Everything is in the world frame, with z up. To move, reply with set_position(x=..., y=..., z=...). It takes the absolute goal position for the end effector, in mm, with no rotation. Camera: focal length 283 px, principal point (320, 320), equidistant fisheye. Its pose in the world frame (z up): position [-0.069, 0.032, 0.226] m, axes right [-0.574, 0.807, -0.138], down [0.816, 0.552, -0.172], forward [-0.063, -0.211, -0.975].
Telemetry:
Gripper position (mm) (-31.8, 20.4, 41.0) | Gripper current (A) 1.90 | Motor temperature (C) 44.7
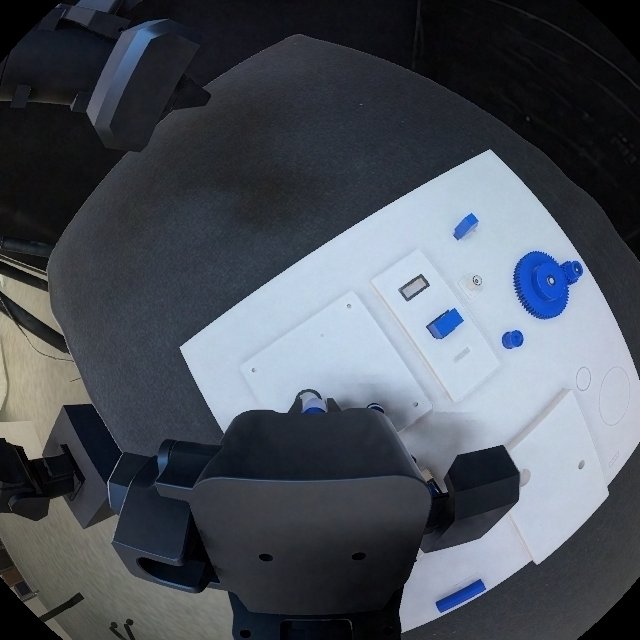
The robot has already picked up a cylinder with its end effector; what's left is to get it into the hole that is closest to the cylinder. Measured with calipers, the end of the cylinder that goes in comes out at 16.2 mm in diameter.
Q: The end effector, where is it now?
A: (-31.8, 20.4, 41.0)

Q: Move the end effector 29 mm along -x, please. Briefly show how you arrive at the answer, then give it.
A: Now at (-31.8, 20.4, 41.0)
Move by (-29.0, 0.0, 0.0)
x: -31.8 - 29.0 = -60.8
y: 20.4 + 0.0 = 20.4
z: 41.0 + 0.0 = 41.0
So: set_position(x=-60.8, y=20.4, z=41.0)
